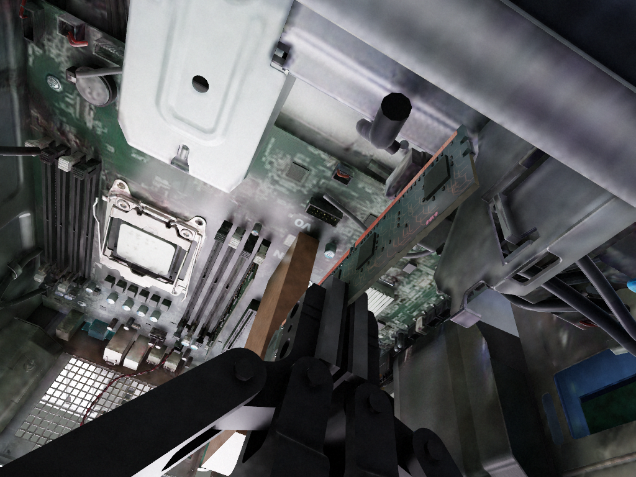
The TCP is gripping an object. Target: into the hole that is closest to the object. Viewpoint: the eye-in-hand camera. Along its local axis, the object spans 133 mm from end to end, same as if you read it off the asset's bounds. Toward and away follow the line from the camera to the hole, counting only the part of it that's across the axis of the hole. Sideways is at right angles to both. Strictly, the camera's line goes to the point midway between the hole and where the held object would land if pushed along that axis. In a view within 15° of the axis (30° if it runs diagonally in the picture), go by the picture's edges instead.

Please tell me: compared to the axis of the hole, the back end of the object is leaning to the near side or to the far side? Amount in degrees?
1 degree to the near side

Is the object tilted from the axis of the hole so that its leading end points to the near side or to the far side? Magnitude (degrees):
1 degree to the far side

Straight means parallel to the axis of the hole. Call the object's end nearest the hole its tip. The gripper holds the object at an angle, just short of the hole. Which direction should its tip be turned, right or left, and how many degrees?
Right, 2 degrees

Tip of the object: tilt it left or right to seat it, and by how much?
Right by 2°

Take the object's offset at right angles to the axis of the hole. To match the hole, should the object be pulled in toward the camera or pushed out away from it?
Pulled in

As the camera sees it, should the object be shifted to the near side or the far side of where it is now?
the near side

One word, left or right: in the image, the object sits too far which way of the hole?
left

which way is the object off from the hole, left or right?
left
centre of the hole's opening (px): (268, 362)
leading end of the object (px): (273, 352)
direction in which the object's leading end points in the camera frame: [-0.46, 0.59, 0.66]
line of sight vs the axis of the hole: 31 degrees
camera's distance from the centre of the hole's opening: 20.1 cm
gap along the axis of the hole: 0.64 cm
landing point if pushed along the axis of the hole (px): (268, 357)
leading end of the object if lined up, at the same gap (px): (273, 357)
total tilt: 3 degrees
